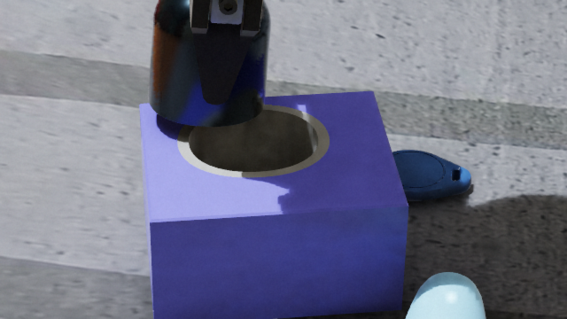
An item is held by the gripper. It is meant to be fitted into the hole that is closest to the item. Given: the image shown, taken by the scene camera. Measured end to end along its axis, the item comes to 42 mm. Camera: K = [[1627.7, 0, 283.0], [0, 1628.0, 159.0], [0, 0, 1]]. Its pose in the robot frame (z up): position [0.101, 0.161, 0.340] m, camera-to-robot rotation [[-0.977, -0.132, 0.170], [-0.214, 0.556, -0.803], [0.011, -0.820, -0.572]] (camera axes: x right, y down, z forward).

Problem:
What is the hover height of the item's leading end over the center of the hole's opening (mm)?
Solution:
6

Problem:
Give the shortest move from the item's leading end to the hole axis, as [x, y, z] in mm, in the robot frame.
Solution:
[-17.8, 9.8, 0.0]

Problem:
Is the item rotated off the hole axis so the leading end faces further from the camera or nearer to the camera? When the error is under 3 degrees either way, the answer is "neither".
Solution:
neither

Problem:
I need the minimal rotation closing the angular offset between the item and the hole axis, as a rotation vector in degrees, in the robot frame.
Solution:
[-1, 4, 0]

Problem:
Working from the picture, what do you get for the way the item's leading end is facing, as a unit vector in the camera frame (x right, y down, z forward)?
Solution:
[-0.09, 0.82, 0.56]

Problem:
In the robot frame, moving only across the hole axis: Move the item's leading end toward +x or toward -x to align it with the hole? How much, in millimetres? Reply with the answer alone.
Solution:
18 mm -x

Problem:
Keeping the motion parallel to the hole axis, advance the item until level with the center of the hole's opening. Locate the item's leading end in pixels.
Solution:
(206, 115)

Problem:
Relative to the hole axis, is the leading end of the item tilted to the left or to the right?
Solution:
left

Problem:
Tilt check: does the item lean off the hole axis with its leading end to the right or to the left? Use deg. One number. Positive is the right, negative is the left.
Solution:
-5

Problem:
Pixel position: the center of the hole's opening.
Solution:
(253, 139)

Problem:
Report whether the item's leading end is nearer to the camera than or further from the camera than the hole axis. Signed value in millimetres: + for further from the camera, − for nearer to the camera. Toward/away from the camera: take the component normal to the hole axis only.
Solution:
14

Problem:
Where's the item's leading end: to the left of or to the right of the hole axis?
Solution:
left

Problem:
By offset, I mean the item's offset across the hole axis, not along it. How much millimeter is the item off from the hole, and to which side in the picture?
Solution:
15 mm to the left

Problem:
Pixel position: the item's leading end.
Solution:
(206, 100)

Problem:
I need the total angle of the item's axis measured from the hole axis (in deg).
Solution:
5
